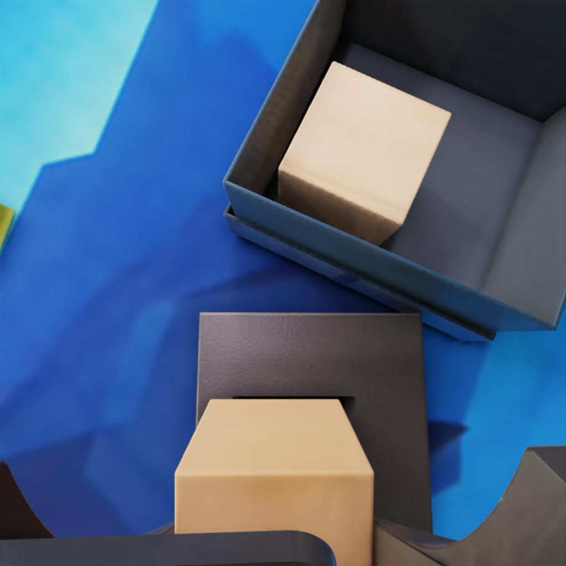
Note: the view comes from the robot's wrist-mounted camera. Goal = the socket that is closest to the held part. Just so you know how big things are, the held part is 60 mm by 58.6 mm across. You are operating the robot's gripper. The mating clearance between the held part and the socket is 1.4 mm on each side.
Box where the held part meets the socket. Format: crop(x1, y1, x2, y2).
crop(120, 296, 390, 566)
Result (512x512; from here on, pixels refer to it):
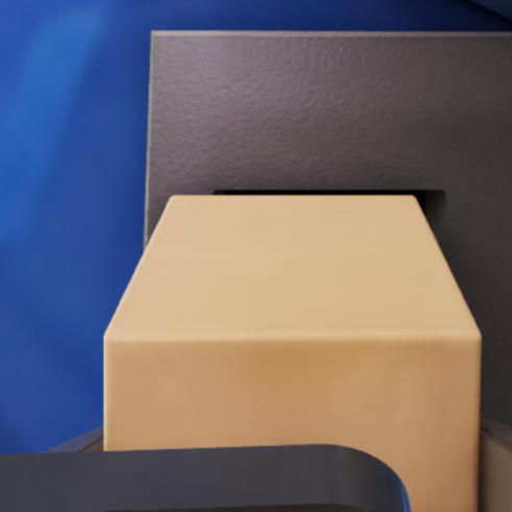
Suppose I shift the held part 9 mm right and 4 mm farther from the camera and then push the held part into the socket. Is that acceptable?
No. Swing the held part's tail end 11° closer to the camera, pivoting on its leading end. Then make that move, and slide it straight in.
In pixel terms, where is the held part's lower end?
[292, 316]
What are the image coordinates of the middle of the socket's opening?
[329, 316]
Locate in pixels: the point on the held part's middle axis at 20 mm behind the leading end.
[292, 366]
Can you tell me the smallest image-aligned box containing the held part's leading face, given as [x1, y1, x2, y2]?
[170, 193, 415, 438]
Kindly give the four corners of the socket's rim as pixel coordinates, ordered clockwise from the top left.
[212, 189], [446, 189], [452, 448], [206, 450]
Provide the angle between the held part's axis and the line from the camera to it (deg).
29
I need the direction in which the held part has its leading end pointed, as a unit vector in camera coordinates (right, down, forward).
[-0.02, -0.05, 1.00]
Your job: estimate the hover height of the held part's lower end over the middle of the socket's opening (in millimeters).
11
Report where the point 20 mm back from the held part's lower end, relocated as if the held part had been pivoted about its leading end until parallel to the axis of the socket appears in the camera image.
[292, 348]
